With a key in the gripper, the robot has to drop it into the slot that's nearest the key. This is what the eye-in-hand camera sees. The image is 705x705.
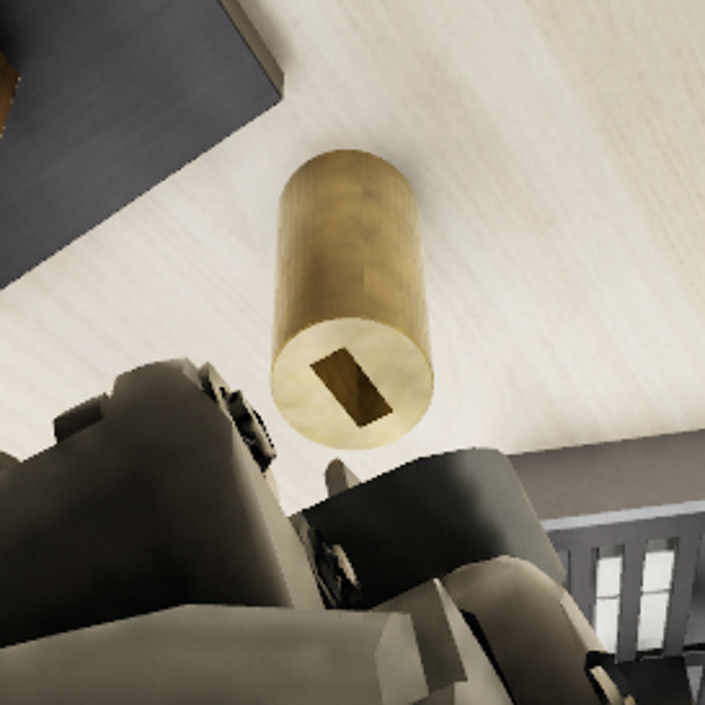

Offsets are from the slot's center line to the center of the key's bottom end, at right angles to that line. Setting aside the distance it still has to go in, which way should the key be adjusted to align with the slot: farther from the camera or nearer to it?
Nearer
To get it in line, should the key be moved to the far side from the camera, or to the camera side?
To the camera side, 4 mm.
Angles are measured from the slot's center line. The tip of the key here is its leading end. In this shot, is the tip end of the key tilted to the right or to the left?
It's tilted to the left.
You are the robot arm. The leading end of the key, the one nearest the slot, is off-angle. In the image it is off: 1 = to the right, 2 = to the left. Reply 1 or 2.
2
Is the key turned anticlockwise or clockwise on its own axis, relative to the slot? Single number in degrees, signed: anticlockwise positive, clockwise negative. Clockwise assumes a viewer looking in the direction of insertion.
0.5
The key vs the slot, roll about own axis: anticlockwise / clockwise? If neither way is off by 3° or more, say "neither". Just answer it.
neither
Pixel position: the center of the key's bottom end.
[348, 473]
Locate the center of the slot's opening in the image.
[352, 389]
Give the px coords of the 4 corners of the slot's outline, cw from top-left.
[308, 365], [344, 345], [394, 411], [359, 428]
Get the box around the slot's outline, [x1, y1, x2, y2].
[308, 345, 394, 428]
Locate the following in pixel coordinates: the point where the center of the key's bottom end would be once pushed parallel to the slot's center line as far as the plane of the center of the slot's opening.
[347, 407]
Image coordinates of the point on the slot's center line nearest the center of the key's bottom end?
[353, 456]
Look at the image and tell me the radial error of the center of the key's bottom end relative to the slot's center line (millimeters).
4 mm
